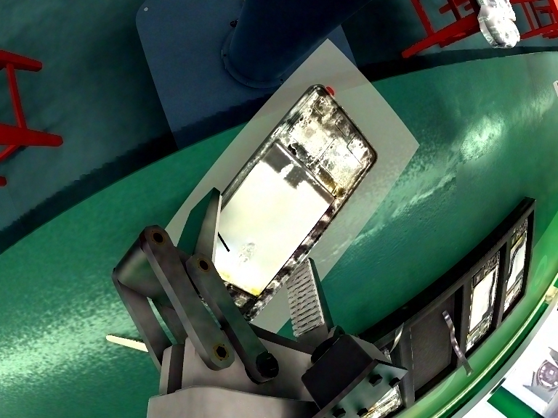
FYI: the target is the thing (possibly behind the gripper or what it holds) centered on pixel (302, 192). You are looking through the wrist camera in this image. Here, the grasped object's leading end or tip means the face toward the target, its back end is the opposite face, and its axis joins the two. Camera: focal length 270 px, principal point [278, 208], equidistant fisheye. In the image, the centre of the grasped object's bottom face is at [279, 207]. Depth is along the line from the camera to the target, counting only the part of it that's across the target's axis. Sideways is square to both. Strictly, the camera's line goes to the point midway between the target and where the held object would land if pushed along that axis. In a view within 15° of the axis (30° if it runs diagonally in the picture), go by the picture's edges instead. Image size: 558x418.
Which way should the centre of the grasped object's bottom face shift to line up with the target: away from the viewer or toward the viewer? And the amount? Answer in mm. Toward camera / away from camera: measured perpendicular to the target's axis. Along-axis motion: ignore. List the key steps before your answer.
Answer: Leading end at [279, 207], target at [302, 192]
Gap along the axis ≈ 10.2 mm
Pushed straight on, it lands at [275, 205]
Its miss has a component of 18.5 px toward the viewer
Scale that way ≈ 1.34 px/mm
Offset = 18.5 / 1.34 = 13.8 mm
Final answer: Away, 13.8 mm
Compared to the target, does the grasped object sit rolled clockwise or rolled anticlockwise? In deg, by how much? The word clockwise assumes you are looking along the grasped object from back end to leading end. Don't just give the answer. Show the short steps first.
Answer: Across its leading end, its midline runs from [206, 302] to [352, 114]
Matched to the target, that would run from [204, 301] to [353, 116]
So it's rolled about 1° anticlockwise
Final answer: Anticlockwise, 1 degree
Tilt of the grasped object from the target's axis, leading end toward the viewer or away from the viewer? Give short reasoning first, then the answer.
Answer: If it were straight, the grasped object would be seen about 20° from end-on
It's seen about 30° from end-on
Its back end leans 30 - 20 = 10° away from the viewer, so its leading end points toward the viewer
Final answer: Toward
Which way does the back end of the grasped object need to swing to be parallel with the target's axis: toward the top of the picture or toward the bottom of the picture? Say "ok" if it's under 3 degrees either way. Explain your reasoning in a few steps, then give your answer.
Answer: Leading end at [279, 207]
10 mm back along its center line: [286, 212]
If it were straight, that would be at [284, 210]
The difference has a component of 0.6 px toward the bottom of the picture
At about 1.61 px/mm, that's 0.6 / 1.61 = 0.4 mm
Its back end leans asin(0.4 / 10) = 2° that way, so its leading end points toward the top of the picture
Final answer: ok
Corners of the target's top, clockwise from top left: [328, 37], [420, 145], [274, 335], [144, 257]
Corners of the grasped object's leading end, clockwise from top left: [319, 75], [378, 149], [246, 319], [159, 278]
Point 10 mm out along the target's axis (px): [307, 194]
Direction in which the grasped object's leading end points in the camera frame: [-0.40, -0.29, 0.87]
